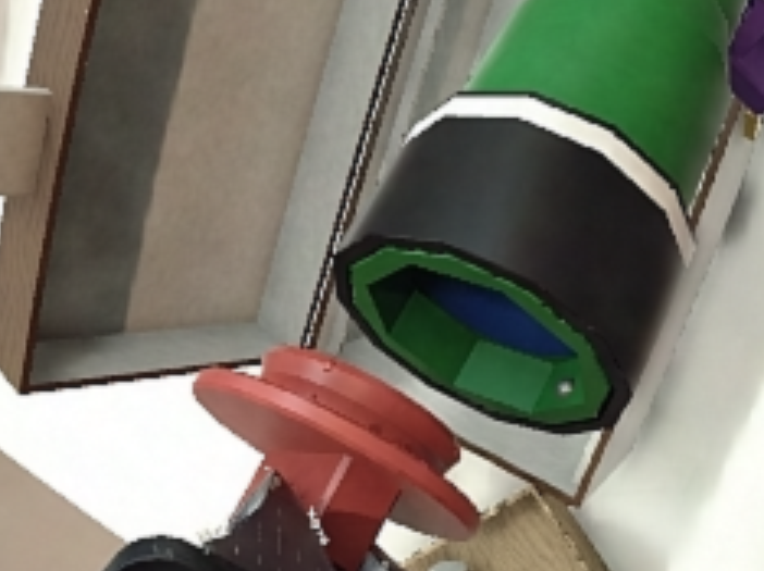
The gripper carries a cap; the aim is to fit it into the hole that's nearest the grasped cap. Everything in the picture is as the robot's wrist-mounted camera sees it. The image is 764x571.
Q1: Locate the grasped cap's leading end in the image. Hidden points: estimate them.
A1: [364, 402]
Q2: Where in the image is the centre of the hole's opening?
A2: [474, 344]
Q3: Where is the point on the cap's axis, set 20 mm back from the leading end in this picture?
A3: [313, 497]
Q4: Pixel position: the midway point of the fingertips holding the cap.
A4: [297, 503]
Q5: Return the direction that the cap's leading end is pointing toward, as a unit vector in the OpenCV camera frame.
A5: [0.47, -0.83, 0.30]
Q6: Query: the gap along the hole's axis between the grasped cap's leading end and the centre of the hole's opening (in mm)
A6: 18.1 mm
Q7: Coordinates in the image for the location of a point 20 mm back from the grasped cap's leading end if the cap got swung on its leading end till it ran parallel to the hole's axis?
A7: [311, 494]
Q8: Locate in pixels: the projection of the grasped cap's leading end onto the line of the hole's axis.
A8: [430, 425]
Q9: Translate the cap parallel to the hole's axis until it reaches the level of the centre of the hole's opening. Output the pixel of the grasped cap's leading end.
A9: [410, 324]
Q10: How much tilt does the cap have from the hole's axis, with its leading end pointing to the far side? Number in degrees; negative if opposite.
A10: -5
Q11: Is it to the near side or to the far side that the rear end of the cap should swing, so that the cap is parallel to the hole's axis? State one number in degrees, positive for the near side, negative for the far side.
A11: 5
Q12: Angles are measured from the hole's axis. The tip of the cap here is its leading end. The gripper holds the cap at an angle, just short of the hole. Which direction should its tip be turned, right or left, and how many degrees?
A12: Right, 2 degrees
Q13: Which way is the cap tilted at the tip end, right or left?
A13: Left
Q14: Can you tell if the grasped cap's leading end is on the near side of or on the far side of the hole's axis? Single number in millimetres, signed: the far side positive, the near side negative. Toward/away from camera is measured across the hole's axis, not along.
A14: 6.7
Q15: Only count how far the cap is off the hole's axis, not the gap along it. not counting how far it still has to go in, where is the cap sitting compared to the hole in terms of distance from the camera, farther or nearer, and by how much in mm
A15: farther, 6.7 mm
